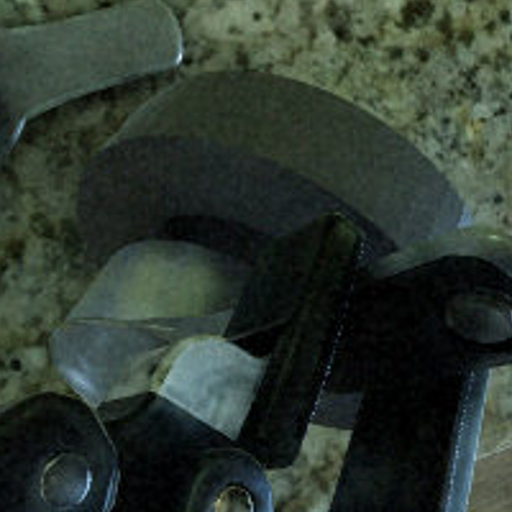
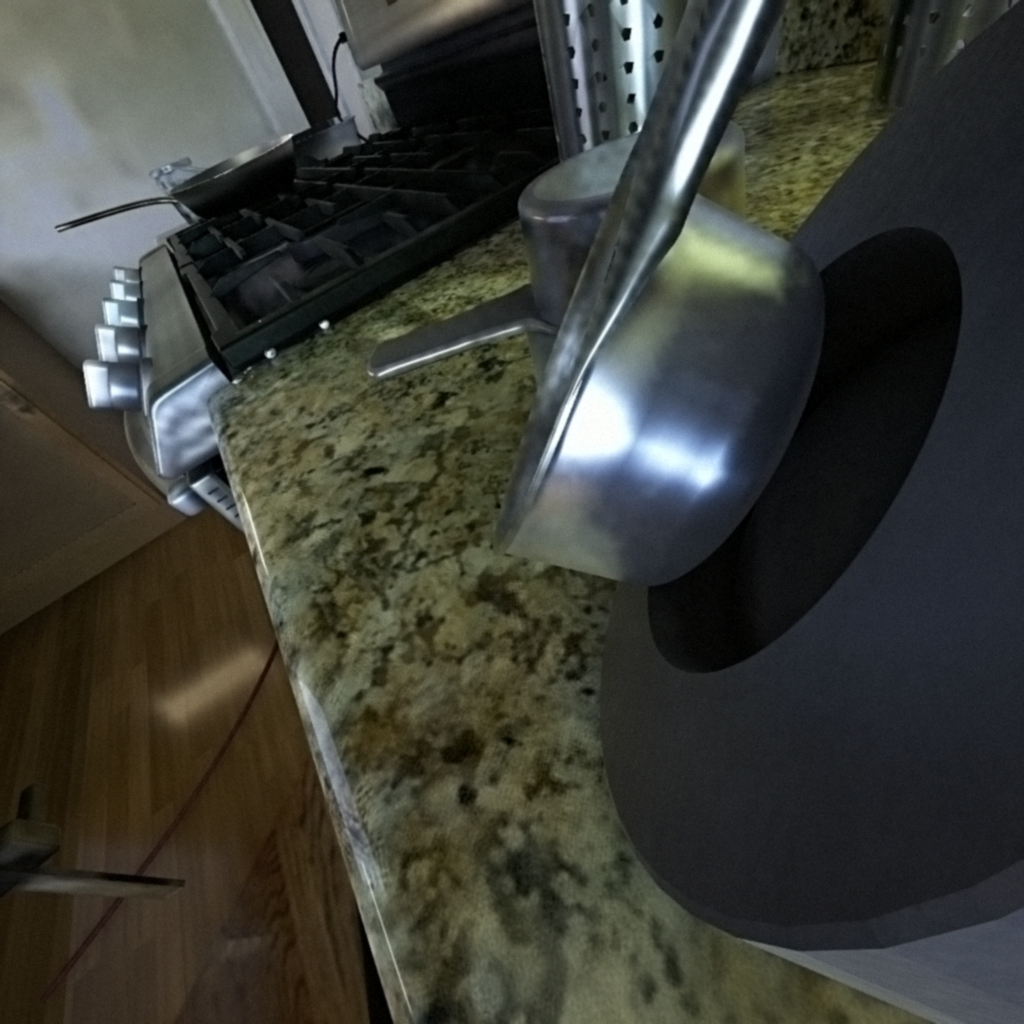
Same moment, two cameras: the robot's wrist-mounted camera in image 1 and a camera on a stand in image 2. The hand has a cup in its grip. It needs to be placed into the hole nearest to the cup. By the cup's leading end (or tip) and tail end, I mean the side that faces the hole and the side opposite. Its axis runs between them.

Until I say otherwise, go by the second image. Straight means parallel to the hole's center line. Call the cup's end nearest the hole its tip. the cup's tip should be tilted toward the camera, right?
yes
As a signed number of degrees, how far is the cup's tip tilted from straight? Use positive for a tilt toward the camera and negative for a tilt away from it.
-7°
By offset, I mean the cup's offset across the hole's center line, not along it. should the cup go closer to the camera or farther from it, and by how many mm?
closer to the camera, 8.2 mm
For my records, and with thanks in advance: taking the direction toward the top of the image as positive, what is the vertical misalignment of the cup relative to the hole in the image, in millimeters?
+2.1 mm
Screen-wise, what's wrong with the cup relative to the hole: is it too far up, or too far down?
It's too far up on the screen.
